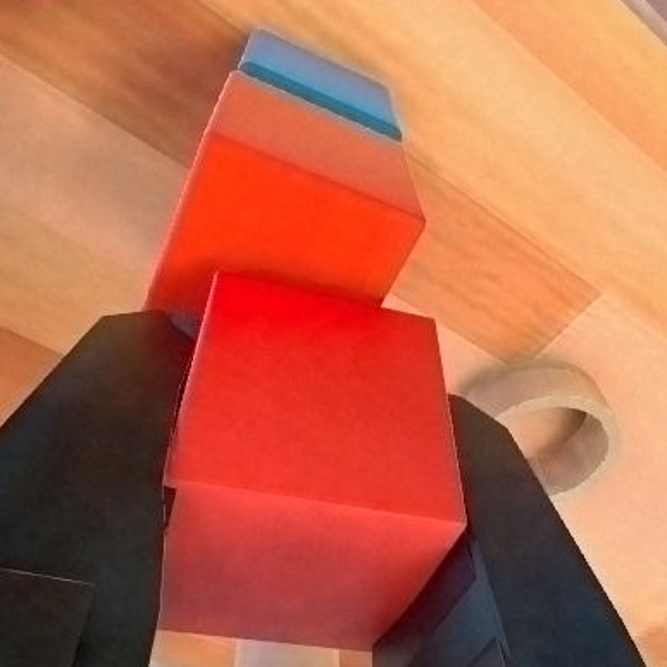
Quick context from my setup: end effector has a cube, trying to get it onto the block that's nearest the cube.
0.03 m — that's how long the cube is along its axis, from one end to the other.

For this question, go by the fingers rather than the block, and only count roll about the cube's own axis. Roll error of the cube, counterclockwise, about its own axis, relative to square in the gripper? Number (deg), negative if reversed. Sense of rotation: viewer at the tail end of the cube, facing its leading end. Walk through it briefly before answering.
Across its leading end, its midline runs from (198, 350) to (400, 390)
Square in the fingers, that would run from (201, 342) to (396, 396)
So it's rolled about 6° counterclockwise
Final answer: 6
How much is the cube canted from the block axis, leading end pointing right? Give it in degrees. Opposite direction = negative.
2
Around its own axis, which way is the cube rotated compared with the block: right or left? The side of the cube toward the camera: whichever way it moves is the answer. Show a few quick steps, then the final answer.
Across its leading end, its midline runs from (198, 350) to (400, 390)
Matched to the block, that would run from (202, 339) to (394, 399)
So it's rolled about 8° left
Final answer: left
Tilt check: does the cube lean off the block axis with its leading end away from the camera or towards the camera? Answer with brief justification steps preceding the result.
Leading end at (302, 370)
30 mm back along its center line: (288, 577)
If it were straight, that would be at (300, 559)
The difference has a component of 20.1 px away from the camera
At about 6.08 px/mm, that's 20.1 / 6.08 = 3.3 mm
Its tail end leans asin(3.3 / 30) = 6° that way, so its leading end points towards the camera
Final answer: towards
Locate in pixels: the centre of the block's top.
(238, 361)
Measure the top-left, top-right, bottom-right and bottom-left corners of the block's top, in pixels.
(203, 130), (431, 222), (262, 519), (80, 476)
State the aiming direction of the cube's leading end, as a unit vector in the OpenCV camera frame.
[-0.03, -0.61, 0.79]
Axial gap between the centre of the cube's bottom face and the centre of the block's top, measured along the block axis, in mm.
1.8 mm
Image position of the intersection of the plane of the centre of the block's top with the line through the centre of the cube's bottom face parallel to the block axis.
(303, 362)
